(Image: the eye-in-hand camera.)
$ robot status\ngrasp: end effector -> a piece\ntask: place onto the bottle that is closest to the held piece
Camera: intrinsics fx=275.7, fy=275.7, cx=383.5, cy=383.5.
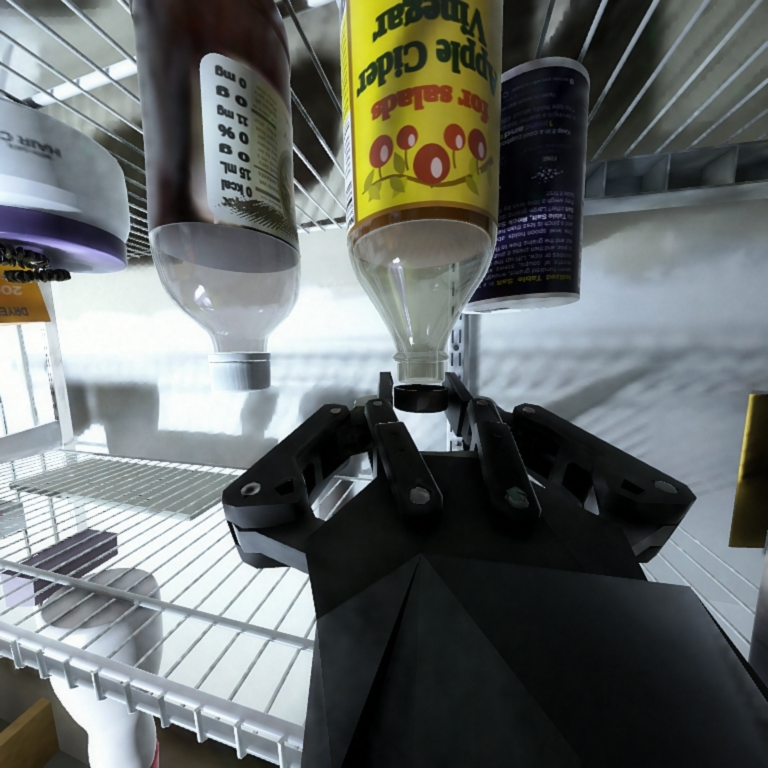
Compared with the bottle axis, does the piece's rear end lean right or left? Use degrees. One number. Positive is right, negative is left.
-1
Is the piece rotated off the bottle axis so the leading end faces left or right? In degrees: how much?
Right, 1 deg
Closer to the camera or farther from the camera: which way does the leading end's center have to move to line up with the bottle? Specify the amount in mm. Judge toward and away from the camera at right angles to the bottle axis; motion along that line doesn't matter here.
Hard to tell from this view: somewhere between 18.0 mm closer and 2.0 mm farther. I'd look again from closer, or from another side.
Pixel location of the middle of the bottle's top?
x=420, y=381
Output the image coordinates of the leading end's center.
x=420, y=387
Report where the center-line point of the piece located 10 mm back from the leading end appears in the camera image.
x=420, y=405
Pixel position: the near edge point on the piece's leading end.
x=420, y=391
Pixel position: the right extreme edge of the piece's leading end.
x=449, y=387
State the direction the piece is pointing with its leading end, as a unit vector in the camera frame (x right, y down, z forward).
[0.00, -0.99, -0.12]
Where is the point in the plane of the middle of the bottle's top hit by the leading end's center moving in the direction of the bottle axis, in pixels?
x=420, y=379
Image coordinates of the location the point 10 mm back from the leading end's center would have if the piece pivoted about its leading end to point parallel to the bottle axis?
x=420, y=405
